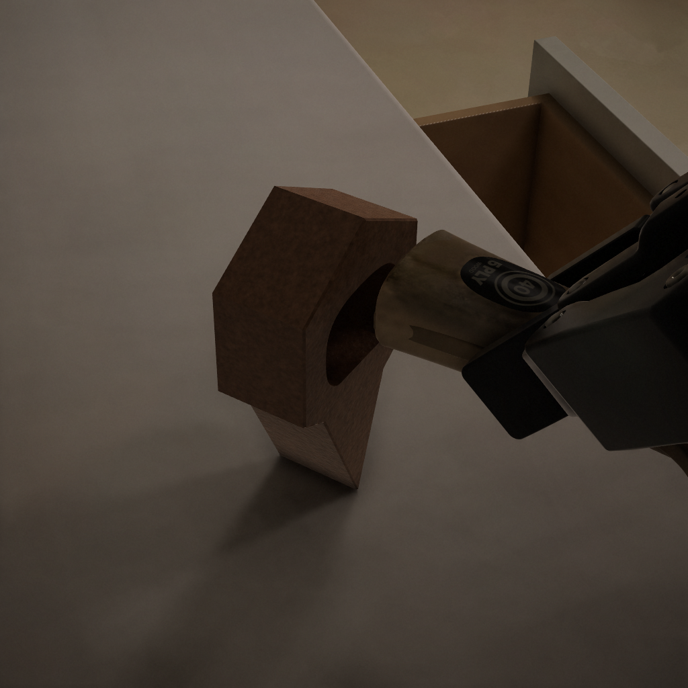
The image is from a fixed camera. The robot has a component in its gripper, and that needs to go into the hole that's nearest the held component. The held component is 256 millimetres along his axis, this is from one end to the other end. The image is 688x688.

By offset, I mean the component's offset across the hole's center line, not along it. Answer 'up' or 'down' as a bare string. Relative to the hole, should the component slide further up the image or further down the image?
down
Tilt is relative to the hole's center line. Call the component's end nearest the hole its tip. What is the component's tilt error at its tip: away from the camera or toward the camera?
The tip is off by 3° away from the camera.
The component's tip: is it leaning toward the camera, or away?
away
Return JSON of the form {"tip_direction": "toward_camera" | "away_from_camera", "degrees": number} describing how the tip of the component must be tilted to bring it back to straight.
{"tip_direction": "toward_camera", "degrees": 3}
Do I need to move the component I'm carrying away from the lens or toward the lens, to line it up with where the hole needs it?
I need to move it away from the lens.
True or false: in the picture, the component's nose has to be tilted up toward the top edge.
False
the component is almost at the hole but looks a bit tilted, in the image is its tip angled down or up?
its tip is angled up.
